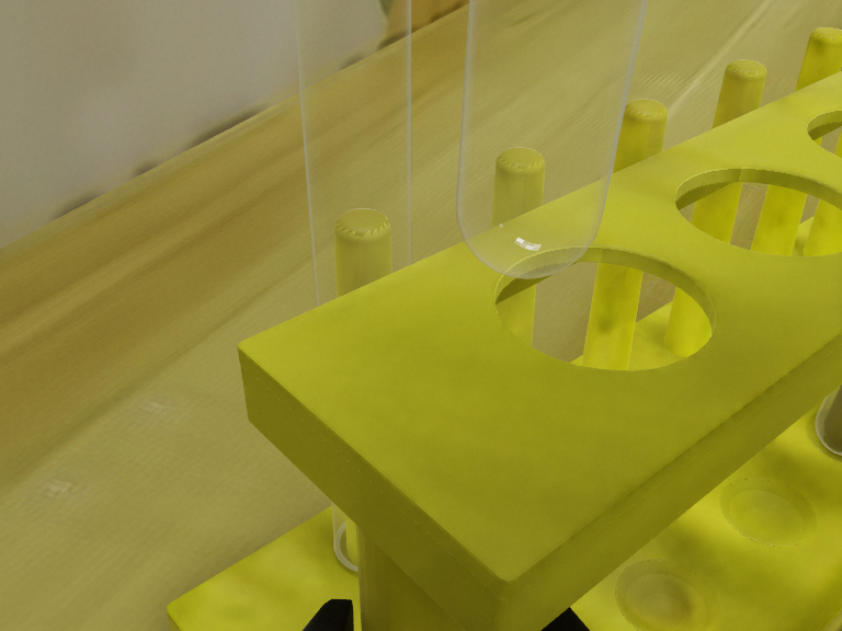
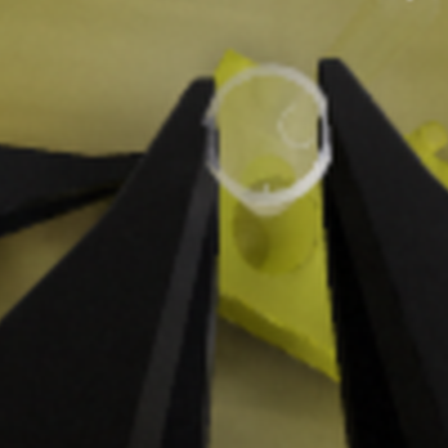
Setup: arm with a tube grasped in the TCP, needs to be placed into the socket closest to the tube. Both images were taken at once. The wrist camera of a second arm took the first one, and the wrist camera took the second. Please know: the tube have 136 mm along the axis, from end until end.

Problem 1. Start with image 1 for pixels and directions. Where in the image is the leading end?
(521,261)
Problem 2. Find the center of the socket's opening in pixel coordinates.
(603,302)
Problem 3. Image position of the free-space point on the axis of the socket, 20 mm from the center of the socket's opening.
(627,124)
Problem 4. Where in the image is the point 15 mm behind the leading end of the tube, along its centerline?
(538,137)
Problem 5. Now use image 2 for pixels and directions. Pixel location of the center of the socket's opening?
(276,224)
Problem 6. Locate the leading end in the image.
(268,185)
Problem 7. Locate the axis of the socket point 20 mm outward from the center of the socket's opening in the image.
(288,215)
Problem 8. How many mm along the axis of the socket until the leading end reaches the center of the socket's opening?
4.6 mm
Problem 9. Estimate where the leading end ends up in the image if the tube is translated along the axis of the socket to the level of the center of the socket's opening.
(266,188)
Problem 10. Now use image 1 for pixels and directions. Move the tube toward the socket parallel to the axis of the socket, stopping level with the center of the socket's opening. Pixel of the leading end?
(518,298)
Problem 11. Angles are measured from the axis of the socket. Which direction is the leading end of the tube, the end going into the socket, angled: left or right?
left
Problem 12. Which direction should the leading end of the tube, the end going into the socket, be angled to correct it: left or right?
right
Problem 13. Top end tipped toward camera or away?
toward
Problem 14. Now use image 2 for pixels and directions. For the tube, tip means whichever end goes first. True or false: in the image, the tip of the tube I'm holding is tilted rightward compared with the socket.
True
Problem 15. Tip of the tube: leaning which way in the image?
Right
